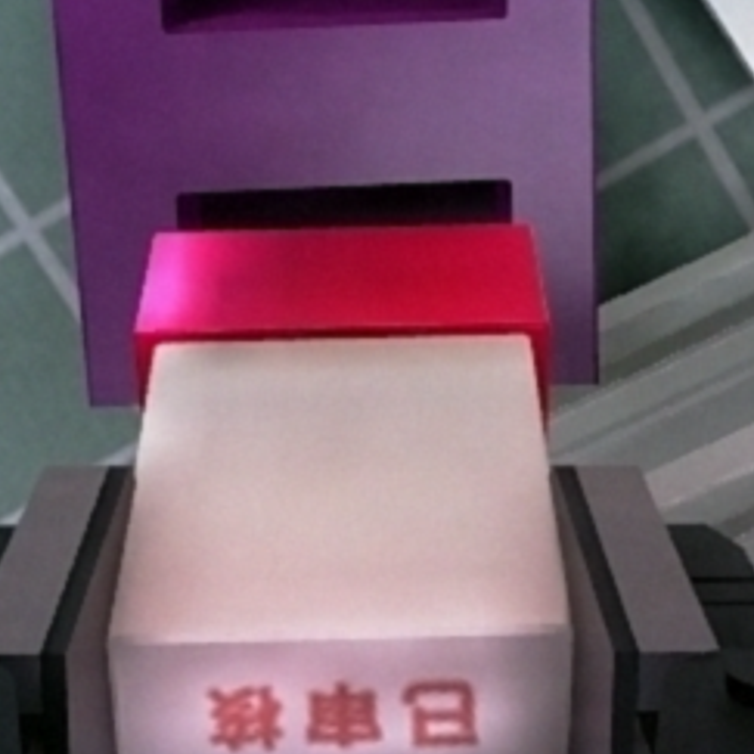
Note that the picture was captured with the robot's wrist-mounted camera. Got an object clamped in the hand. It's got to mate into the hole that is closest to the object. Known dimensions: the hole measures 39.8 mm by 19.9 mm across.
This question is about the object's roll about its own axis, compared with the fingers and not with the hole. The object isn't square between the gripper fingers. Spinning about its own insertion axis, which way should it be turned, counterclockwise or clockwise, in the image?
clockwise
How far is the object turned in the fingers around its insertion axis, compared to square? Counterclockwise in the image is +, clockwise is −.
2°
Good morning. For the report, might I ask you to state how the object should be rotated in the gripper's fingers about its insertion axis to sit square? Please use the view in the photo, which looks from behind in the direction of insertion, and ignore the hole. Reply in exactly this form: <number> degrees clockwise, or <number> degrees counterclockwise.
2 degrees clockwise
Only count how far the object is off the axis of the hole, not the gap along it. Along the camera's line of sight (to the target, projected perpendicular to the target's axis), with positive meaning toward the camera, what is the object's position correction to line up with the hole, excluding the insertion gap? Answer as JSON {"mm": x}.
{"mm": -7.2}
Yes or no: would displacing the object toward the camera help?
No
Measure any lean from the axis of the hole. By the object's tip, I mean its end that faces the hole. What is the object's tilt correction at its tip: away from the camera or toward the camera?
The tip needs 9° away from the camera.
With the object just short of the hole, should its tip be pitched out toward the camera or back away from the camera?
Back away from the camera
